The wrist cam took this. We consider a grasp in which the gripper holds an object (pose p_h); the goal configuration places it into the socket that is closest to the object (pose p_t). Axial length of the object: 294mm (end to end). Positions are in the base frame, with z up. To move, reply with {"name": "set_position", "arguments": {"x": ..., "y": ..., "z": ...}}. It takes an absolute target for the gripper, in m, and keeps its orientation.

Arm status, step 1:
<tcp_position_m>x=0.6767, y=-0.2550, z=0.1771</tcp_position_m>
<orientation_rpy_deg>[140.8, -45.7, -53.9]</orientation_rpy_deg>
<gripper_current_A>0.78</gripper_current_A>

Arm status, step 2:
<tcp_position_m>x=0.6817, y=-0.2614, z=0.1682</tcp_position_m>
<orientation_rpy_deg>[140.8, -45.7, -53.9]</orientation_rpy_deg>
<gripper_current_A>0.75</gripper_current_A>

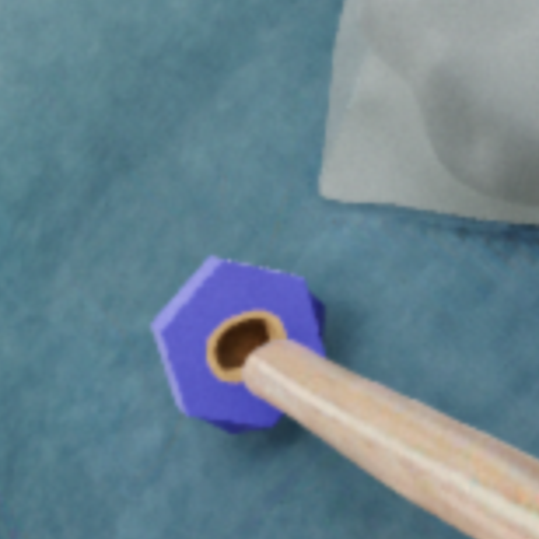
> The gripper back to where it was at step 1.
{"name": "set_position", "arguments": {"x": 0.6767, "y": -0.2550, "z": 0.1771}}
